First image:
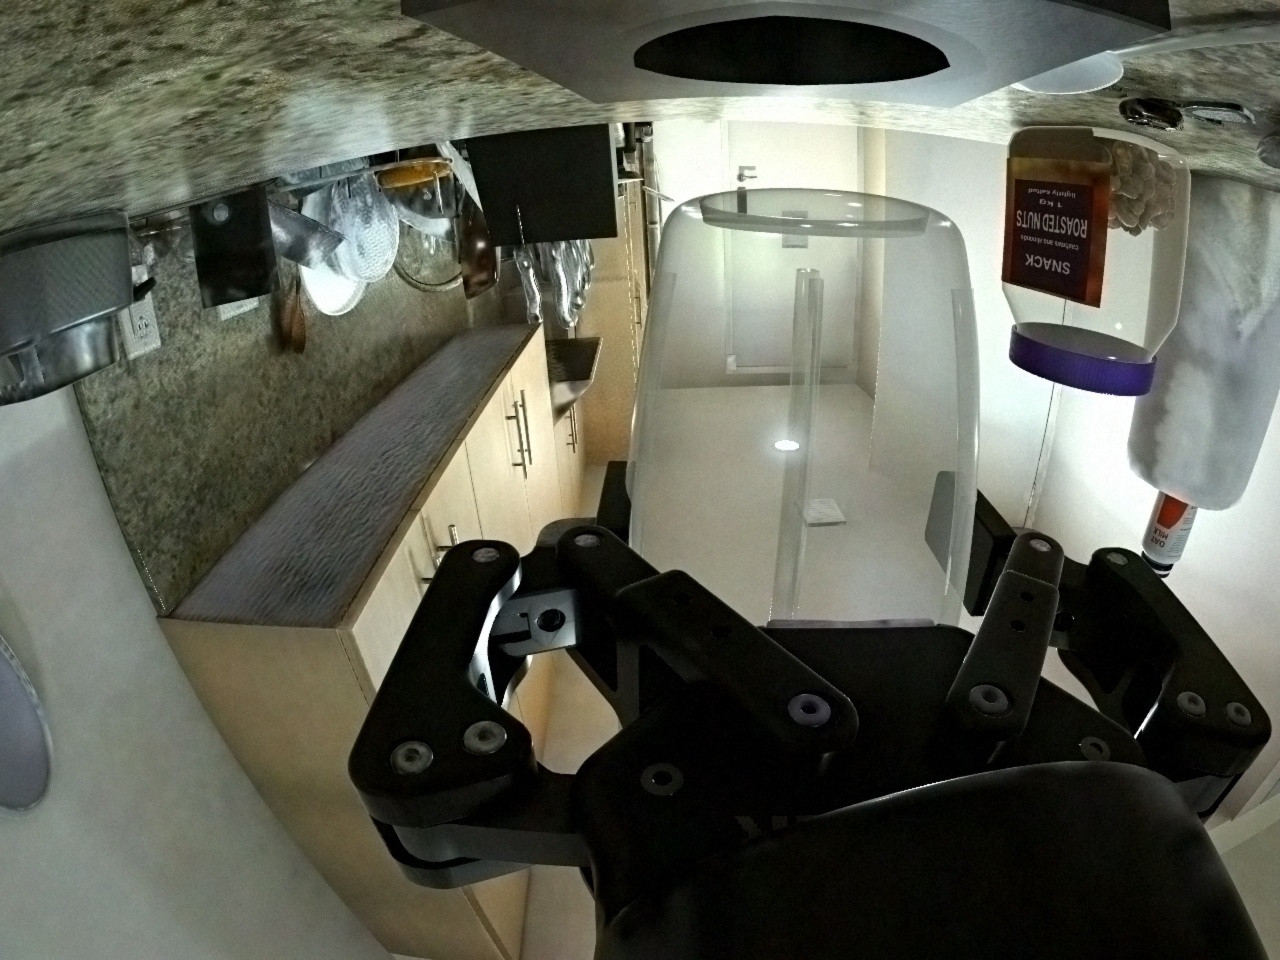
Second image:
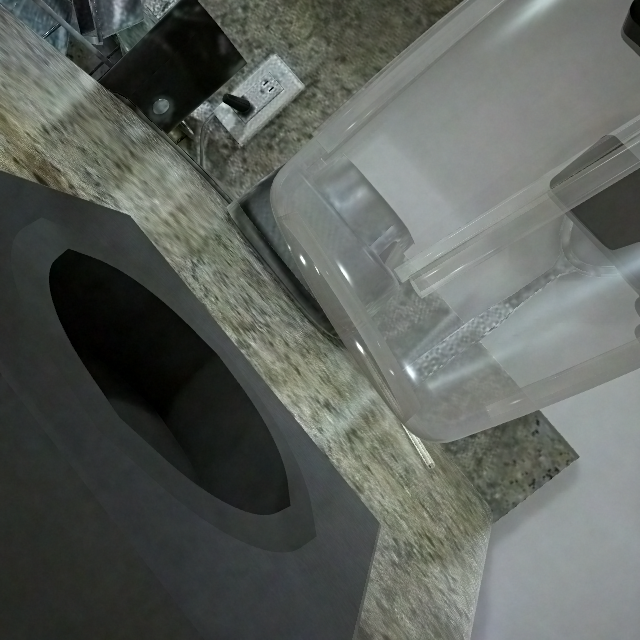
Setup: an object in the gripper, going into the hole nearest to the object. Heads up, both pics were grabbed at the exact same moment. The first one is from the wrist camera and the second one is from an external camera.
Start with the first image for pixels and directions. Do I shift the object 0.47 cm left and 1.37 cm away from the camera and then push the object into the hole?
No. Swing the object's back end 8° away from the camera, pivoting on its leading end. Then make that move, and guide it straight in.
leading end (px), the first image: [814, 206]
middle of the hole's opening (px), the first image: [790, 58]
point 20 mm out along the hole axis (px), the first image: [793, 135]
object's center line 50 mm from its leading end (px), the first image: [805, 421]
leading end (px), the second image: [341, 319]
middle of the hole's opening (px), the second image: [180, 377]
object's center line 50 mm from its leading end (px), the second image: [542, 194]
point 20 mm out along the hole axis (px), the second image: [244, 322]
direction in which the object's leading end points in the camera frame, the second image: [-0.84, 0.52, 0.11]
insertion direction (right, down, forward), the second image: [-0.76, 0.64, 0.12]
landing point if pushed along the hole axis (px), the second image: [212, 427]
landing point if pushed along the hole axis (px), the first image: [810, 46]

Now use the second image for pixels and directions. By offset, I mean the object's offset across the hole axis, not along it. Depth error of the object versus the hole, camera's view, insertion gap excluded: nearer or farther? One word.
nearer

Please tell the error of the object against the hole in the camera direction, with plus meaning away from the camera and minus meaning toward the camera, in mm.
-5.4 mm
